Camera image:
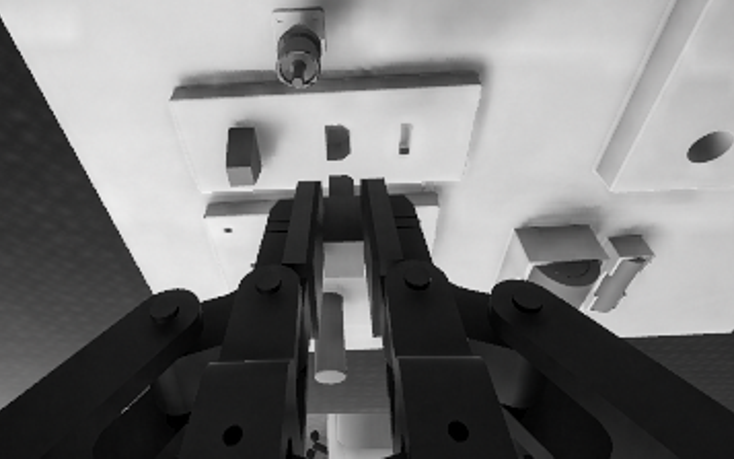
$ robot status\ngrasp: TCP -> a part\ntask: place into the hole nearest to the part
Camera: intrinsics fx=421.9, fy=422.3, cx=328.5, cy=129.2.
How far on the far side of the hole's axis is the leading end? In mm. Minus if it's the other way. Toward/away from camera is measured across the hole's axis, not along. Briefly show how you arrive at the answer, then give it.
Leading end at (341, 190), hole at (338, 143)
Gap along the axis ≈ 29.9 mm
Pushed straight in, it lands at (338, 135)
Its miss has a component of 7.3 px towards the camera
Scale that way ≈ 1.93 px/mm
Offset = 7.3 / 1.93 = 3.8 mm
Final answer: -3.8
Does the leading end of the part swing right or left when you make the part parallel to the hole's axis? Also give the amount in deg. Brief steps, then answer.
Leading end at (341, 190)
20 mm back along its center line: (343, 242)
If it were straight, that would be at (344, 238)
The difference has a component of 1.7 px left
At about 3.27 px/mm, that's 1.7 / 3.27 = 0.5 mm
Its back end leans asin(0.5 / 20) = 1° that way, so its leading end points right
Final answer: 1 deg left
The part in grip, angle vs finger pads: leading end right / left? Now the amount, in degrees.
0 deg
